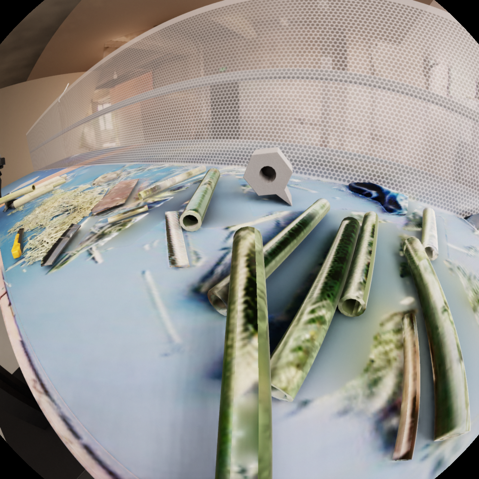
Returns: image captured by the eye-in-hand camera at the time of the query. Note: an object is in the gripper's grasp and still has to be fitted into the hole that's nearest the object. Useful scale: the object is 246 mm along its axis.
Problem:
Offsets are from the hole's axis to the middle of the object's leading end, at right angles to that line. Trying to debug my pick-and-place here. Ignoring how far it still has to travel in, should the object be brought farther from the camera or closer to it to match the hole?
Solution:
Closer
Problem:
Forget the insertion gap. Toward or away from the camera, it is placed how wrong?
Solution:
Too far away from the camera
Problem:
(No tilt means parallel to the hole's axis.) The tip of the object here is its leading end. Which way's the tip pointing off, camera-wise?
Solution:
Toward the camera.
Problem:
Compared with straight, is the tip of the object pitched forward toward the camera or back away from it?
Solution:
The tip is pitched forward toward the camera.
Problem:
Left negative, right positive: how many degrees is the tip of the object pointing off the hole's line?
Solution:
-10°
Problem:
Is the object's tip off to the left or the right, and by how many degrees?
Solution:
The left, 10°
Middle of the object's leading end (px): (247, 238)
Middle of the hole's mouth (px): (267, 174)
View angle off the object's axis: 38°
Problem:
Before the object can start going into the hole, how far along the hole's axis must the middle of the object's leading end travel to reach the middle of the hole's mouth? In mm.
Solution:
Can't tell exactly from this far: roughly 156 to 191 mm. A closer look would help.
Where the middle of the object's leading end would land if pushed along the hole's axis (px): (264, 177)
